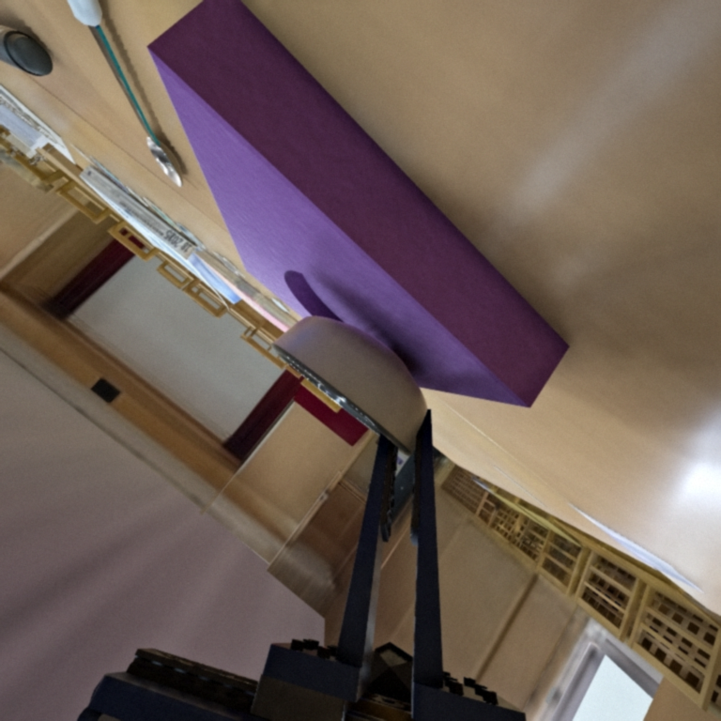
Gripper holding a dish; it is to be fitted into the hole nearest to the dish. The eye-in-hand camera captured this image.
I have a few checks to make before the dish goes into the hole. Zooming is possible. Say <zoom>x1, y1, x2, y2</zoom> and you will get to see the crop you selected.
<zoom>180, 130, 570, 520</zoom>
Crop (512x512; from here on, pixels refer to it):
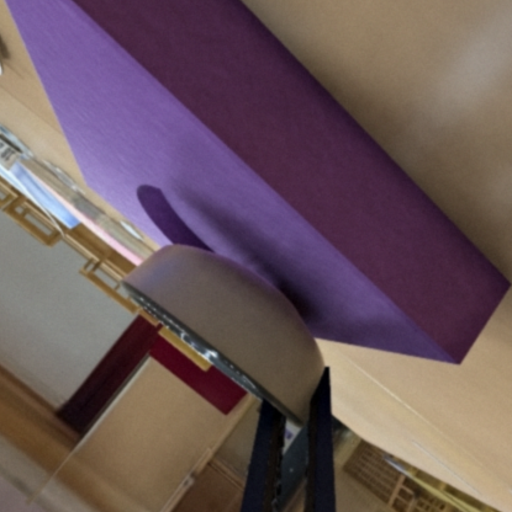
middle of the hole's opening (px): (212,256)
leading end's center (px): (256,291)
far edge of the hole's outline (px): (205,273)
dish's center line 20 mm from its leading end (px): (227,328)
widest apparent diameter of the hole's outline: 195 px
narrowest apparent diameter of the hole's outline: 45 px
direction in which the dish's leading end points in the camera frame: [0.61, -0.77, 0.19]
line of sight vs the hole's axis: 78°
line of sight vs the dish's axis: 76°
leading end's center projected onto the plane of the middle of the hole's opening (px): (259,288)
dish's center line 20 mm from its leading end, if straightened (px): (227,328)
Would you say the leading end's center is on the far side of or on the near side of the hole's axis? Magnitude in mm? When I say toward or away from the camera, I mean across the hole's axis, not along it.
Can't tell exactly from this view: probably between 12 mm to the near side and 2 mm to the near side. I'd look again from closer, or from another side.
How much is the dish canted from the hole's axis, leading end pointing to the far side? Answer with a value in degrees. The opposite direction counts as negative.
1
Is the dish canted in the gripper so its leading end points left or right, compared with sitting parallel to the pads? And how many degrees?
right, 32°
